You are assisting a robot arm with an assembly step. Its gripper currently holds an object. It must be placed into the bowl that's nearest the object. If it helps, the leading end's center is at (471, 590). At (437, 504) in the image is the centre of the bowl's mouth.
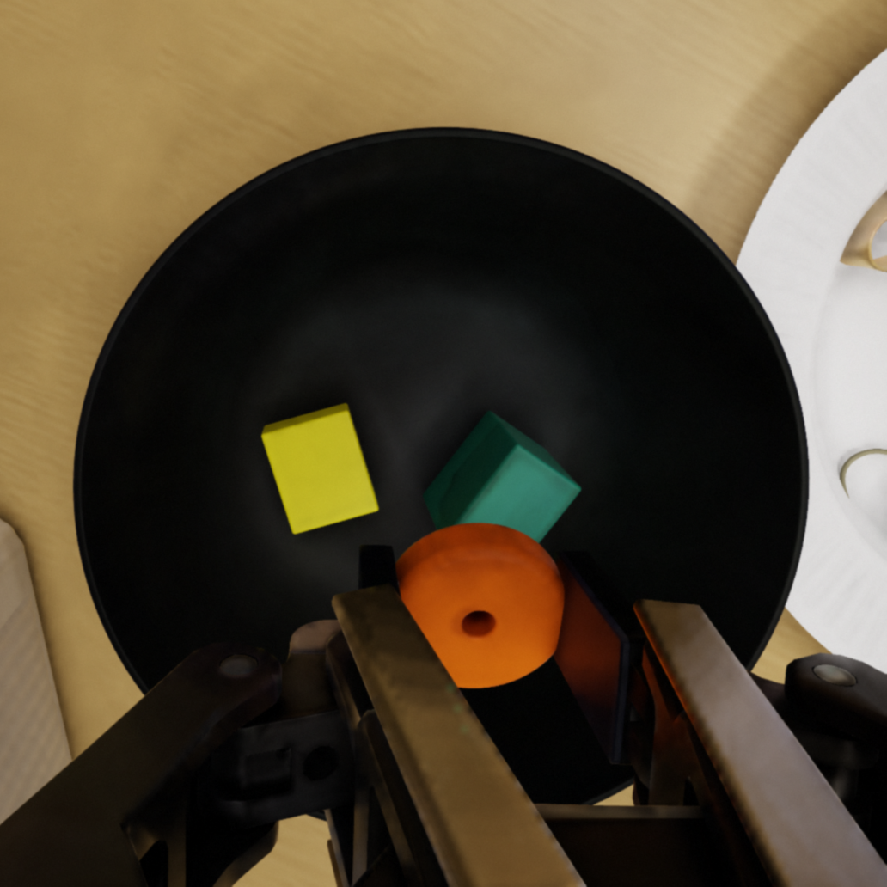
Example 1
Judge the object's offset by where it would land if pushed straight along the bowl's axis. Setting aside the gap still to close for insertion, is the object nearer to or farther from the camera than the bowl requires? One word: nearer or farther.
farther
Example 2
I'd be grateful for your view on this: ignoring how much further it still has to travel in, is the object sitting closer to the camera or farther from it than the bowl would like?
farther
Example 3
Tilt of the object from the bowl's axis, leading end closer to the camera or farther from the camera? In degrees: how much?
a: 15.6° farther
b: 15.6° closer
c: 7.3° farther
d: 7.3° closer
b
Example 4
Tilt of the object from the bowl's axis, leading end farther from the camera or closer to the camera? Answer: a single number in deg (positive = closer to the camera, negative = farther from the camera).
+15.6
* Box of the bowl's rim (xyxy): [81, 137, 798, 831]
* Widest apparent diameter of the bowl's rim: 719 px
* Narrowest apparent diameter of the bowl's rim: 690 px
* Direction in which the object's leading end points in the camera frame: [0.01, -0.40, 0.92]
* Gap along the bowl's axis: 21 mm
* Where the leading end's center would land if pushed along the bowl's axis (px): (458, 551)
